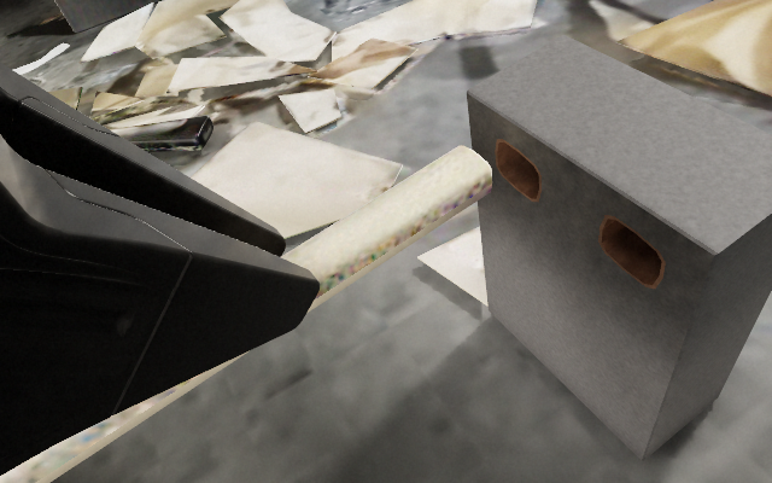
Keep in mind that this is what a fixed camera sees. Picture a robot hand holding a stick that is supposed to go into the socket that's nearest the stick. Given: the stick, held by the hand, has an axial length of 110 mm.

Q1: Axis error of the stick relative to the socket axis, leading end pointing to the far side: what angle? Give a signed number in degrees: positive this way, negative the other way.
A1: 0
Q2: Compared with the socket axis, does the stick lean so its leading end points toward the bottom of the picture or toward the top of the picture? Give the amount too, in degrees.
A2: 1 degree up
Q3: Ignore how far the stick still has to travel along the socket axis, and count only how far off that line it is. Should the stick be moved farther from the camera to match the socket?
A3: Yes
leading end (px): [479, 165]
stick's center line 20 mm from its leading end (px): [405, 213]
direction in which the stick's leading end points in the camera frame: [0.81, -0.53, 0.25]
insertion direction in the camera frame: [0.82, -0.52, 0.25]
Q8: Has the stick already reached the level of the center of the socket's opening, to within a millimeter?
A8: no
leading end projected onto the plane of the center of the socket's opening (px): [512, 145]
